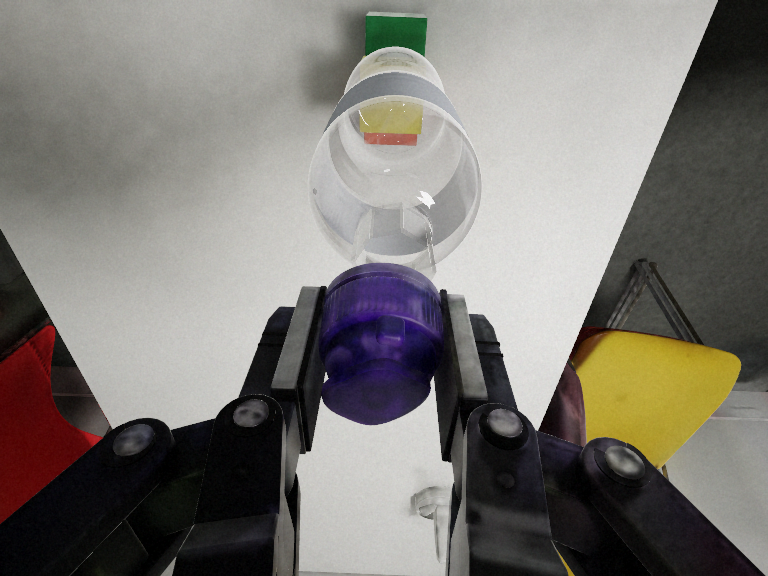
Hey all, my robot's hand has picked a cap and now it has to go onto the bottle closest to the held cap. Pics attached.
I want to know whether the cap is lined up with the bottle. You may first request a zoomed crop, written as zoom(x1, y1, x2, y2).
zoom(280, 210, 540, 470)
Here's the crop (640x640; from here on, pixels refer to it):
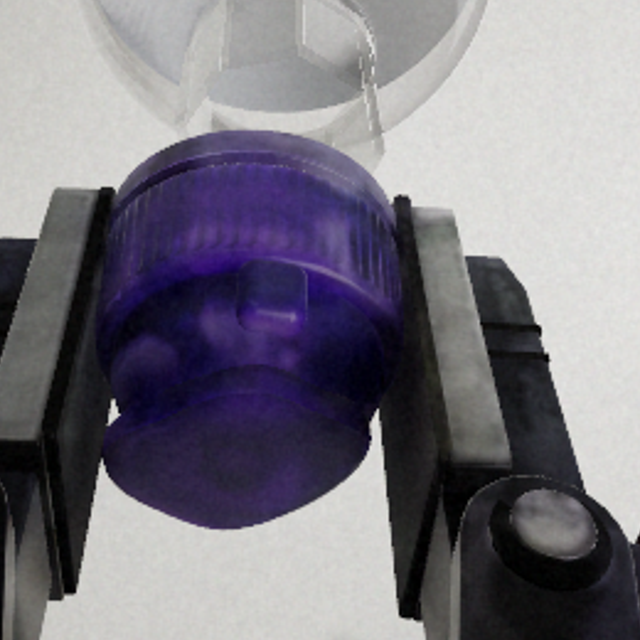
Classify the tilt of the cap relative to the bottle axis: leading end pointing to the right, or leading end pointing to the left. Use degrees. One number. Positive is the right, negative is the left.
0
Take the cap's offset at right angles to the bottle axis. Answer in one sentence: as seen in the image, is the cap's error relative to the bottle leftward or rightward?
Its error is leftward.
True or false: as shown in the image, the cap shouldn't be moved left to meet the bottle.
True
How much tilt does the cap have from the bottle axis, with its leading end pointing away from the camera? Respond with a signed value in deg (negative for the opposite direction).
-8
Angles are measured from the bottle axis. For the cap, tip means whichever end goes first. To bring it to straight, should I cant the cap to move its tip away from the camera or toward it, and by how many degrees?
Tip away from the camera, 8°
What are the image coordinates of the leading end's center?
[252, 238]
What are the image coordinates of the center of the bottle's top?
[280, 140]
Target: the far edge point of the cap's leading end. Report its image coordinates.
[251, 330]
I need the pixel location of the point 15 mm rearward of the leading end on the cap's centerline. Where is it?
[247, 348]
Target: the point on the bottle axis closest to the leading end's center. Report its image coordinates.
[280, 237]
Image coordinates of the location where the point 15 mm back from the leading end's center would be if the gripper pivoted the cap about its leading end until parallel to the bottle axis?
[248, 333]
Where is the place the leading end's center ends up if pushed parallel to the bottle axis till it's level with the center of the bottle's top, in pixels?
[255, 141]
